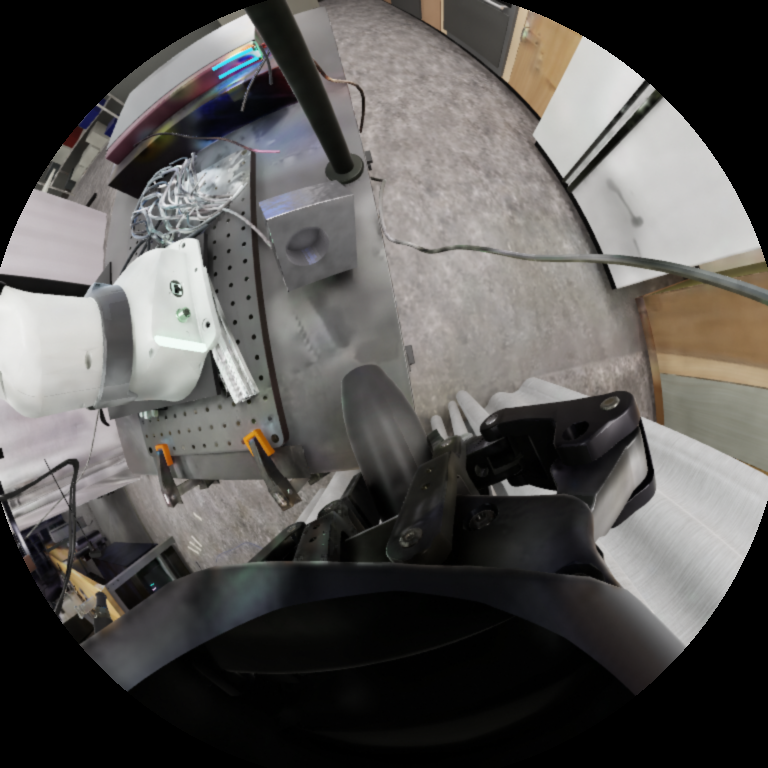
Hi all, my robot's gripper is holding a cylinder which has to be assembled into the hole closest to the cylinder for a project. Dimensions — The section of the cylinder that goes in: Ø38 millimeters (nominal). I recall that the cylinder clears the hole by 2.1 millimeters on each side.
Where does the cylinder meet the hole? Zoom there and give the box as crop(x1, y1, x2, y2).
crop(170, 170, 510, 510)
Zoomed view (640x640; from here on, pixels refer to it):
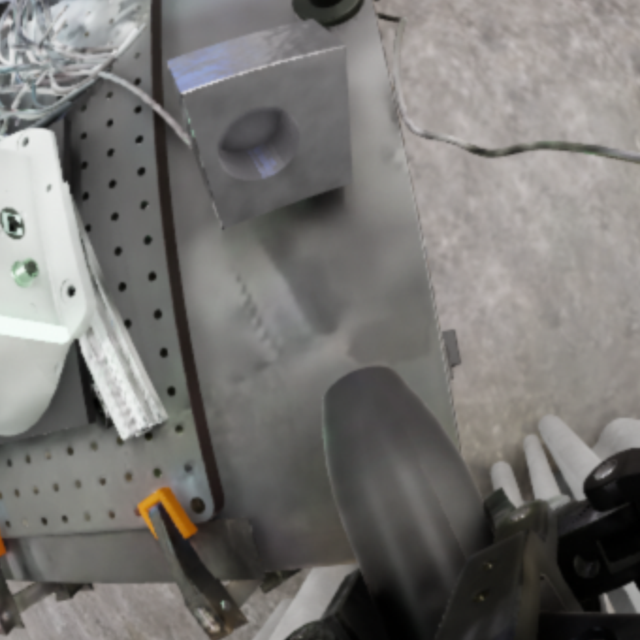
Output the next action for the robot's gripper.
Swing the cylinder's back end 5° right, pivoting on its leading end. Move the cylinder 12.8 mm right and 7.0 mm farther from the camera. Then guide it straight in.
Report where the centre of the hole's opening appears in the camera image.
(259, 144)
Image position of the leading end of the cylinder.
(359, 387)
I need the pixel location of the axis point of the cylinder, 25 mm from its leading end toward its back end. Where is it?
(389, 457)
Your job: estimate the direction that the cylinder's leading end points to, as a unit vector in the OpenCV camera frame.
[-0.38, -0.83, 0.41]
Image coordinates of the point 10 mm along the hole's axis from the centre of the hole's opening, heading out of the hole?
(265, 154)
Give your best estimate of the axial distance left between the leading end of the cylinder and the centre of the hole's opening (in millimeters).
145.8
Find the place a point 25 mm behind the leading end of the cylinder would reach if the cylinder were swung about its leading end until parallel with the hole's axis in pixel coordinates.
(396, 454)
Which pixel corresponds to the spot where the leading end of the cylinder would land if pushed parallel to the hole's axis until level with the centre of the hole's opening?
(230, 148)
